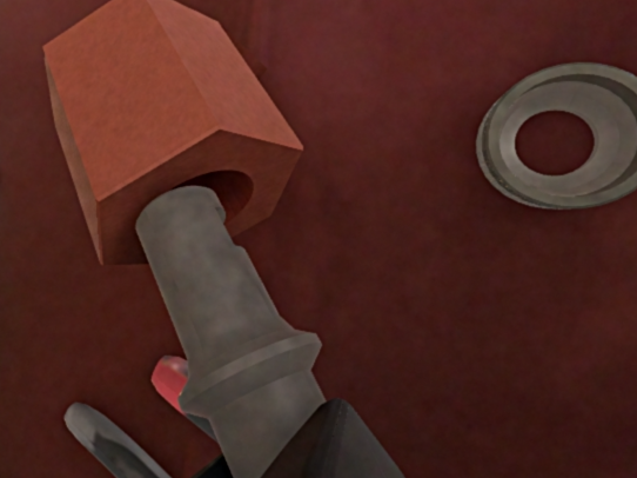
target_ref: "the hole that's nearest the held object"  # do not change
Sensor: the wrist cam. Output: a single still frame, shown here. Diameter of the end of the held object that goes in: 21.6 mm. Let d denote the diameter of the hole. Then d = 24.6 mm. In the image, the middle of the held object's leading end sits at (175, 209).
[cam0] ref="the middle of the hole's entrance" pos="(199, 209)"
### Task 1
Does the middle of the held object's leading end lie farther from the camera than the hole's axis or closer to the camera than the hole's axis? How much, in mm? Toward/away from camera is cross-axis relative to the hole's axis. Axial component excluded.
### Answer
7.7 mm closer
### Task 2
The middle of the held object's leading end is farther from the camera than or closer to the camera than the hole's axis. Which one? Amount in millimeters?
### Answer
7.7 mm closer
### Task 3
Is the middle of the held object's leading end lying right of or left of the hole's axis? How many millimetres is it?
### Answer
4.3 mm left
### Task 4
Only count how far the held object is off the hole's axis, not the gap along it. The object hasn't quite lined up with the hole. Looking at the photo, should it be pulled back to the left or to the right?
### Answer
It should be pulled back to the right.
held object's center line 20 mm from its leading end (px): (218, 305)
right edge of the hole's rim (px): (253, 184)
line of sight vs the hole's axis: 62.0°
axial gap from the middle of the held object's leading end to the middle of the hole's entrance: 1.9 mm
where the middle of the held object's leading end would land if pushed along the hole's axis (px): (171, 201)
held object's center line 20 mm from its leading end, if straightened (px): (218, 305)
